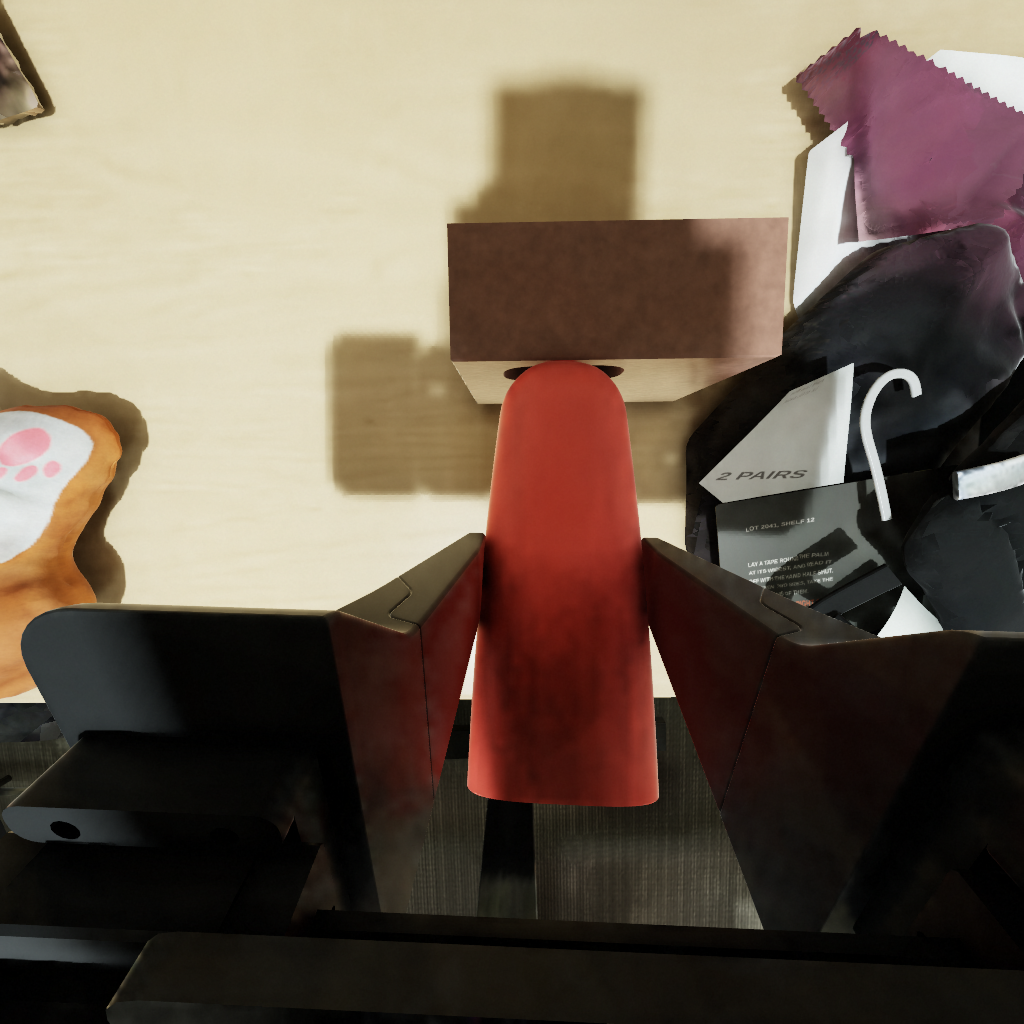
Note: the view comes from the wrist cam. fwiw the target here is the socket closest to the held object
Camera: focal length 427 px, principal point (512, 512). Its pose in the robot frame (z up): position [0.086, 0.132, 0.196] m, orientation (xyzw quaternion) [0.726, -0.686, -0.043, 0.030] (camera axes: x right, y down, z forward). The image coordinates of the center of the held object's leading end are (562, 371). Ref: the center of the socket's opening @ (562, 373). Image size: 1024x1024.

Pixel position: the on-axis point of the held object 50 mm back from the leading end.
(561, 543)
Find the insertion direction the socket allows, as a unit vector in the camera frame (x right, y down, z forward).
[-0.01, -0.99, -0.10]
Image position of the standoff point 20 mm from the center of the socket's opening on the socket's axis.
(562, 439)
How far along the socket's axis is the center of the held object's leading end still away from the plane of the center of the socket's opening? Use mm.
1.4 mm
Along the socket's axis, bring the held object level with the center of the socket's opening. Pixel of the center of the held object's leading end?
(562, 366)
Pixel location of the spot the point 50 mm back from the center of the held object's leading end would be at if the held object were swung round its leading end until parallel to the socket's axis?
(562, 543)
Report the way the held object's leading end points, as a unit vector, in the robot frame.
[0.94, 0.03, -0.35]
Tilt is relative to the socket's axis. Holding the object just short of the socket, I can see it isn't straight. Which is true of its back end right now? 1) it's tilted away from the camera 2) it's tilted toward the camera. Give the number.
2
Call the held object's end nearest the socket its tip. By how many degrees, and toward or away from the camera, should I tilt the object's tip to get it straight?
20 degrees, toward the camera.
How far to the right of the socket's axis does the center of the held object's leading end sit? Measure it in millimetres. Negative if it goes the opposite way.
-0.1
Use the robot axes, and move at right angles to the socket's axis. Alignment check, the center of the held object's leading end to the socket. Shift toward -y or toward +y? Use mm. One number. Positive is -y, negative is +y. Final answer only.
1.0
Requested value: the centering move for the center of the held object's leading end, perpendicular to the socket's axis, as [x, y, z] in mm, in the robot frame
[0.1, -1.0, -9.7]
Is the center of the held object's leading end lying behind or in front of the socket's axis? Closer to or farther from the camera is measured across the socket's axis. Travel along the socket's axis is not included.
in front
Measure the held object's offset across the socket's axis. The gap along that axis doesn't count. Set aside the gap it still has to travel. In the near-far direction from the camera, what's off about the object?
It's too near the camera.
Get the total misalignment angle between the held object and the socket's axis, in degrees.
20 degrees
